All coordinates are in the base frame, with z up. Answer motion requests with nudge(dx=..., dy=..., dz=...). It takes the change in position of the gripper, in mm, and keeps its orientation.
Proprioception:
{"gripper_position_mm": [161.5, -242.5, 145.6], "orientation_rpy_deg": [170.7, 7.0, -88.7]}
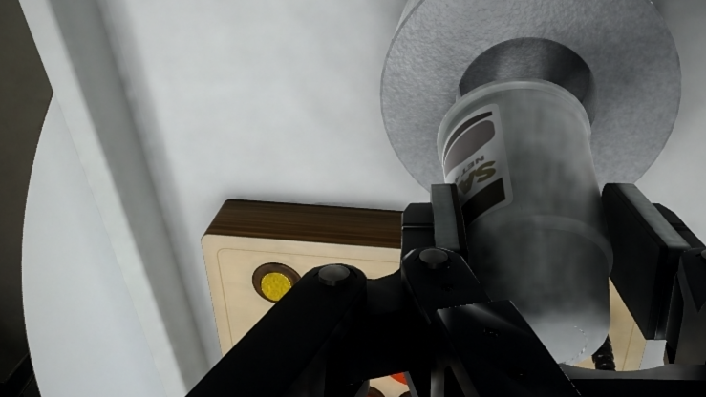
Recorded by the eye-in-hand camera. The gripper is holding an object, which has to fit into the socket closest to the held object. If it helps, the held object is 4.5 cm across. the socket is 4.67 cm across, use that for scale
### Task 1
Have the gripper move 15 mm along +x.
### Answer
nudge(dx=15.0, dy=0.0, dz=0.0)
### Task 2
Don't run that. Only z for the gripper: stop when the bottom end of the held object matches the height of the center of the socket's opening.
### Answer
nudge(dx=0.0, dy=0.0, dz=-26.9)
